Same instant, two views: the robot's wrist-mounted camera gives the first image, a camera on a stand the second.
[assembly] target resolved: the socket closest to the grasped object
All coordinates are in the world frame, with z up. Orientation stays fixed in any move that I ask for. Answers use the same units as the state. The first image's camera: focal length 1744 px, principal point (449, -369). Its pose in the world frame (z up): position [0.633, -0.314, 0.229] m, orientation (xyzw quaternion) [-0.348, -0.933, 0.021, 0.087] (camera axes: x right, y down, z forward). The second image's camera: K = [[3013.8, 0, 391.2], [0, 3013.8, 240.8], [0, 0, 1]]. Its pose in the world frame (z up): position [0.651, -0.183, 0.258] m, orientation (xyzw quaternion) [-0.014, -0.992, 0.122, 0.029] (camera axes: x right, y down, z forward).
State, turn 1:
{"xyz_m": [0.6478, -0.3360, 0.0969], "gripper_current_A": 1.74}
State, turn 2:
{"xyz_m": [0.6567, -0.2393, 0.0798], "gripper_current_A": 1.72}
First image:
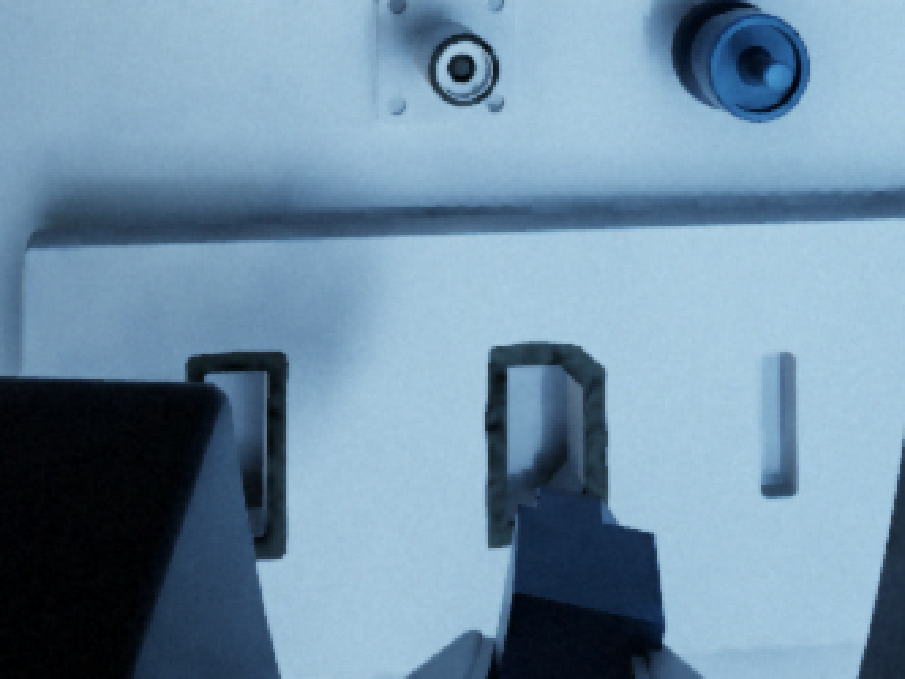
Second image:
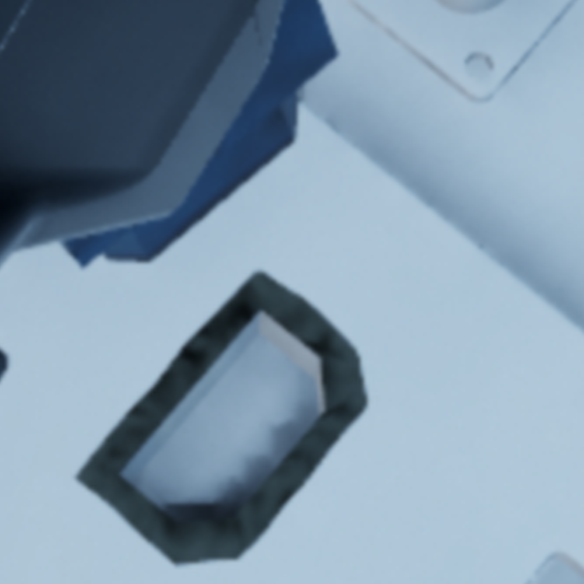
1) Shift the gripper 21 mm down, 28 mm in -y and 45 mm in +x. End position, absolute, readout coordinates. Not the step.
[0.7017, -0.2673, 0.0588]

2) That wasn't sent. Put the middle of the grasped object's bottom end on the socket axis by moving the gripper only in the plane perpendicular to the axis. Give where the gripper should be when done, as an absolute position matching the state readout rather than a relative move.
[0.6535, -0.2303, 0.0798]
